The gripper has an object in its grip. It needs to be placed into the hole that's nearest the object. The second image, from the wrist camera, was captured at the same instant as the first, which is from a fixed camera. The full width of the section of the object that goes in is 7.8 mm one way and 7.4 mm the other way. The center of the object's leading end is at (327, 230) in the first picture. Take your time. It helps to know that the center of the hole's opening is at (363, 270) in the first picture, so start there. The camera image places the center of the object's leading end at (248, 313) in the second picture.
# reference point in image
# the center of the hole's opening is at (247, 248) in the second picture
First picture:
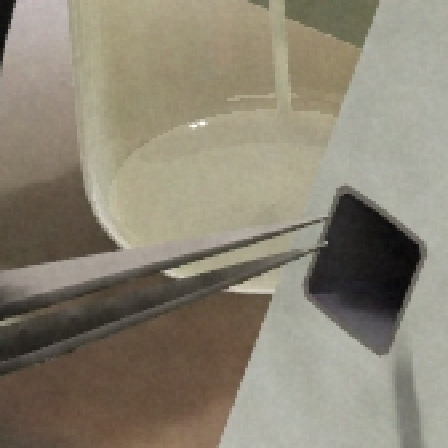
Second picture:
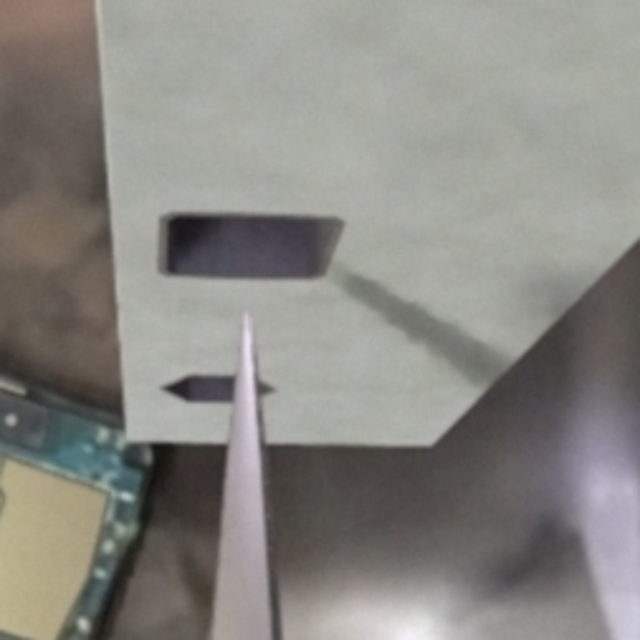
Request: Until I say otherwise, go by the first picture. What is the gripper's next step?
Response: Swing the object's tail end 12° toward the top of the picture and 6° nearer to the camera, pivoting on its leading end. Roll it 12° clockwise, as seen from its tail end. Move the object 4.3 mm toward the bottom of the picture and 2.1 mm further from the camera. Then push it straight in.
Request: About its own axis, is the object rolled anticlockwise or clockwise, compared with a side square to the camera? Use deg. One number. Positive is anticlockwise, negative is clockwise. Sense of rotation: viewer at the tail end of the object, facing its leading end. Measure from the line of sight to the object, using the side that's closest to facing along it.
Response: -27
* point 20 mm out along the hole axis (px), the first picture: (222, 275)
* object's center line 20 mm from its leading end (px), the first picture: (171, 274)
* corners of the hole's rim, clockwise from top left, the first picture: (343, 186), (424, 247), (382, 354), (304, 291)
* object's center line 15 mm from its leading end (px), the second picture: (247, 502)
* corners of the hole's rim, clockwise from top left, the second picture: (168, 214), (338, 219), (315, 278), (165, 275)
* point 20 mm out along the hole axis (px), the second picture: (247, 483)
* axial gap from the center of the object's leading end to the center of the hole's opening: 7.2 mm
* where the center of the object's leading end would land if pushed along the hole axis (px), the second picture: (247, 225)
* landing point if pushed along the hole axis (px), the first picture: (375, 229)
